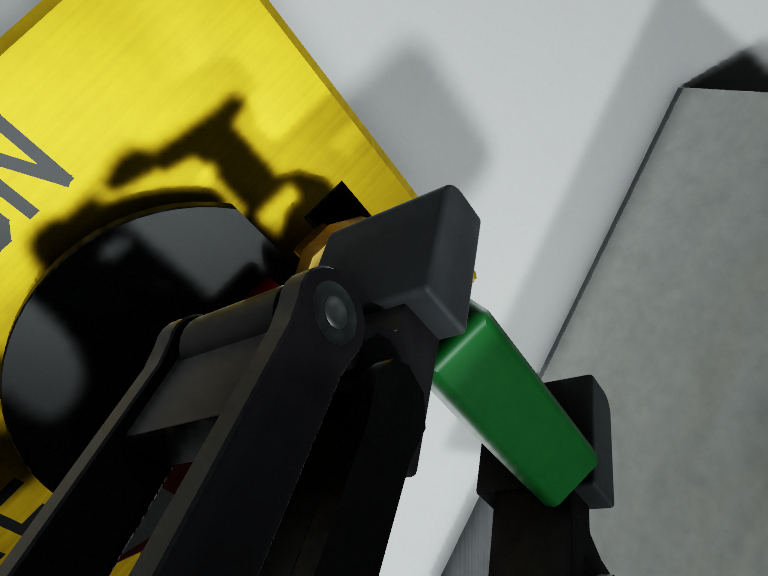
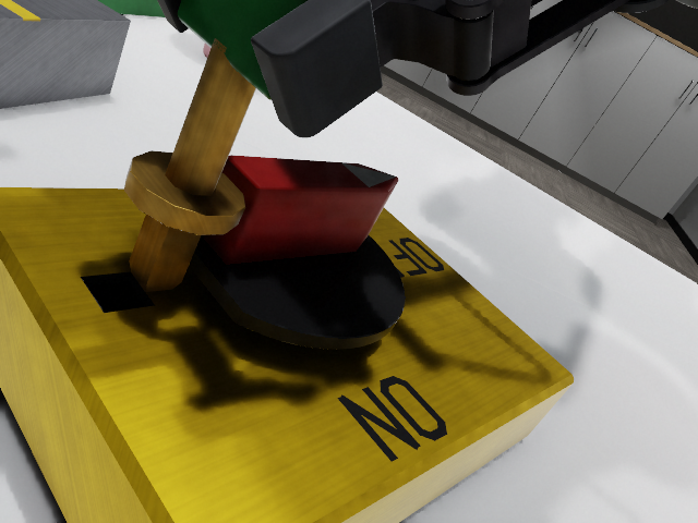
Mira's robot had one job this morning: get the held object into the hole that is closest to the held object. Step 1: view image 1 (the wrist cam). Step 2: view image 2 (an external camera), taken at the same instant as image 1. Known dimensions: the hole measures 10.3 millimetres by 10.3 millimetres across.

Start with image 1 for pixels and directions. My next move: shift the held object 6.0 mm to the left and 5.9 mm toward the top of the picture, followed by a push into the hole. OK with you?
Not yet. That move goes the wrong way. Move the held object 6.0 mm to the right and 5.9 mm toward the top of the picture. Then push it straight in.
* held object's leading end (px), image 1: [316, 246]
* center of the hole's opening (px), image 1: [339, 217]
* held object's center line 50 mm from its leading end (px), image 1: [423, 336]
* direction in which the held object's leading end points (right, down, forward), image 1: [-0.42, -0.33, 0.84]
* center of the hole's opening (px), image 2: [118, 291]
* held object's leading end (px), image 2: [151, 281]
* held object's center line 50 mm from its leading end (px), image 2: [229, 81]
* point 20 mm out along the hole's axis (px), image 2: [143, 216]
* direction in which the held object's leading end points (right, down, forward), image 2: [-0.44, 0.78, 0.44]
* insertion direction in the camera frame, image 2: [-0.43, 0.78, 0.45]
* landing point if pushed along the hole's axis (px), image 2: [150, 284]
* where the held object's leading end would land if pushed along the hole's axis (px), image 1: [315, 245]
